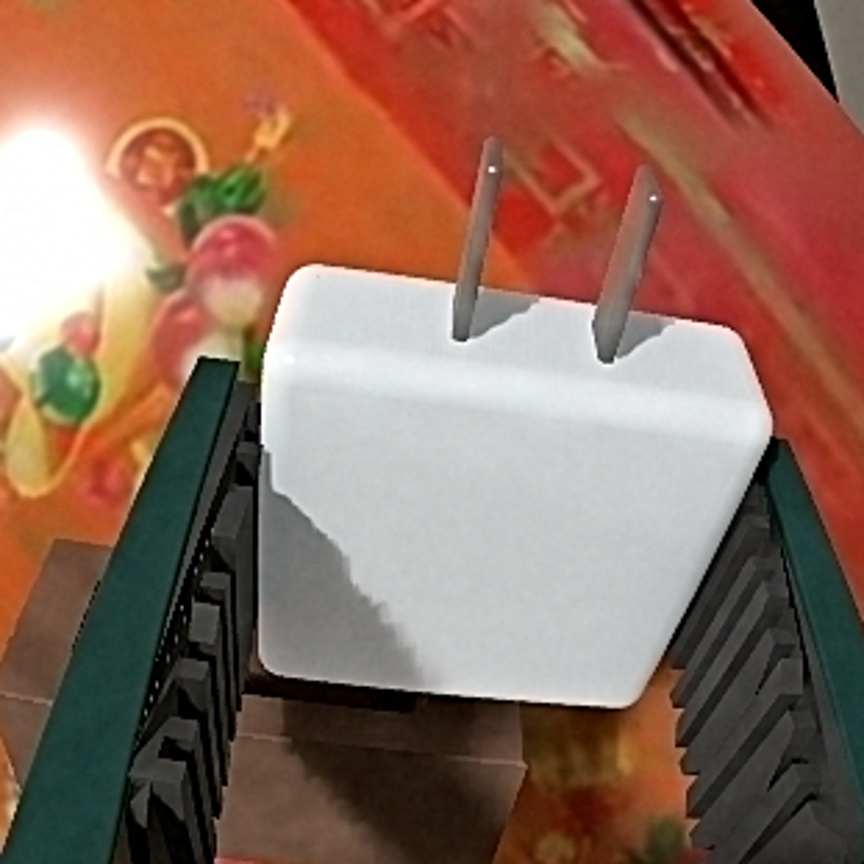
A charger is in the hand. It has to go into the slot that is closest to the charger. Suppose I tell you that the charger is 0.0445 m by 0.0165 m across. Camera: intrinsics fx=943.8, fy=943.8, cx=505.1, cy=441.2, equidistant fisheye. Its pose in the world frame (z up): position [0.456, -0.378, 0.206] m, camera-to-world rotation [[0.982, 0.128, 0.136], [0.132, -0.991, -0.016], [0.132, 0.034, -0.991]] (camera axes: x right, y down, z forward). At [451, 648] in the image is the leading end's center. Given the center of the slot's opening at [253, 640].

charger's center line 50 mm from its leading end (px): [543, 288]
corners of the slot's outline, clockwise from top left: [102, 569], [431, 613], [428, 715], [65, 665]
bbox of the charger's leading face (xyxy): [260, 578, 633, 715]
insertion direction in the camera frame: [-0.18, 0.80, 0.57]
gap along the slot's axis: 8 mm
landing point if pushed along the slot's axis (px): [442, 690]
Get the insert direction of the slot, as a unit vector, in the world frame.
[0.00, -0.83, -0.56]
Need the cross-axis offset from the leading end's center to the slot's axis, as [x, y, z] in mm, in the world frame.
[-24.3, 2.6, -3.8]
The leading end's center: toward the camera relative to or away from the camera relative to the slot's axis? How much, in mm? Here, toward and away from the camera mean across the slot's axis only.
toward, 5 mm
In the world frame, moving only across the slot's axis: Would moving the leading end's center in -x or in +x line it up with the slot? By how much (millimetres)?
-x, 24 mm
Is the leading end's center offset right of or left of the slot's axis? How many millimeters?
right, 24 mm
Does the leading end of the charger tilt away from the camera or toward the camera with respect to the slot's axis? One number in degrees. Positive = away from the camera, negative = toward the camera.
5
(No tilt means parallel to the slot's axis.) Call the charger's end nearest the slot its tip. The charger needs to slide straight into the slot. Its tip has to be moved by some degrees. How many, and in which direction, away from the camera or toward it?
5 degrees, toward the camera.
